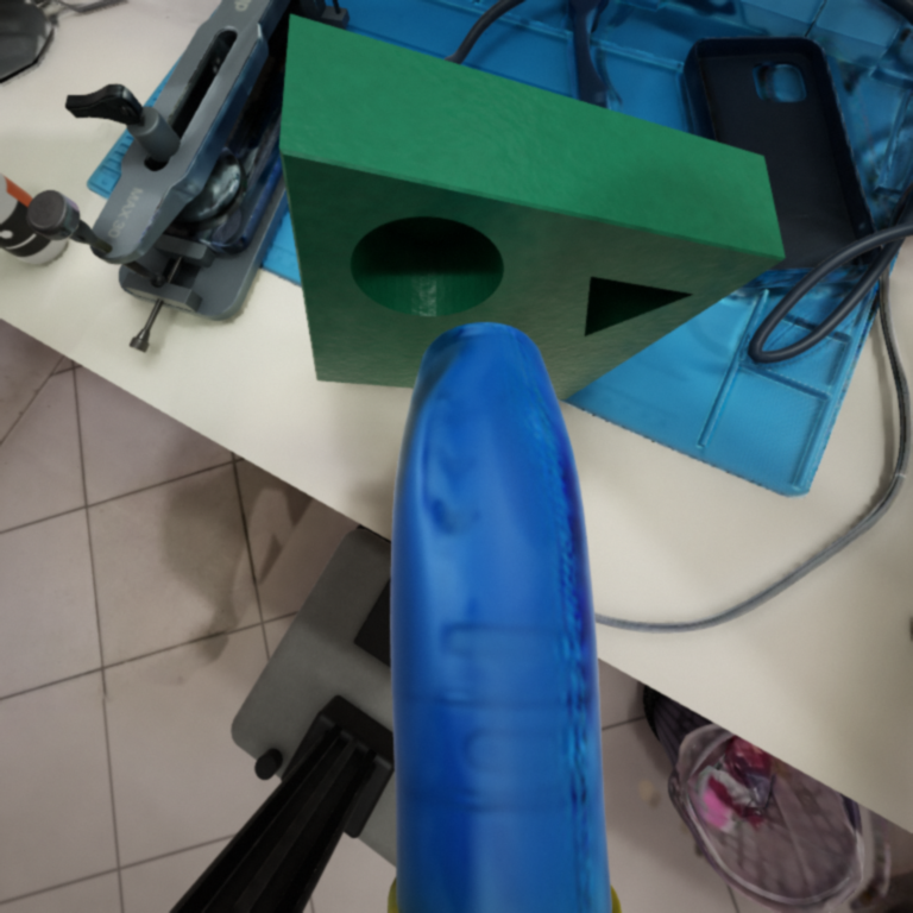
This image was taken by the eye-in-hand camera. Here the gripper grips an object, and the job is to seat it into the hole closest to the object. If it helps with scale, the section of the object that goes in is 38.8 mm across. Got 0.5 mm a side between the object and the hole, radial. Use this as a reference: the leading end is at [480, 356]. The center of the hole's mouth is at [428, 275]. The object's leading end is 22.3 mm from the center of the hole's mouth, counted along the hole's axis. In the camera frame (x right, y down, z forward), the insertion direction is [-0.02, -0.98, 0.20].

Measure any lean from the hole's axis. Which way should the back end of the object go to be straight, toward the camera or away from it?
Away from the camera, by 10.2°.

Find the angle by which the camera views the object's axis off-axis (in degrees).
54.4°

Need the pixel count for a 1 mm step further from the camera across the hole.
2.4

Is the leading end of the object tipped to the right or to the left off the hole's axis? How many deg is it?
Right, 0.5°

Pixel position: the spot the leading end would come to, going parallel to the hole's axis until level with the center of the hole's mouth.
[477, 278]

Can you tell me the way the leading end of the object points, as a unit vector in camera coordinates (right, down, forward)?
[-0.01, -0.93, 0.37]

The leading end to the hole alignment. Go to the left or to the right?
Left

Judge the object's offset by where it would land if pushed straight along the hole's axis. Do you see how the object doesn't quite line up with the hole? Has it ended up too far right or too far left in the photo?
It's ended up too far right.
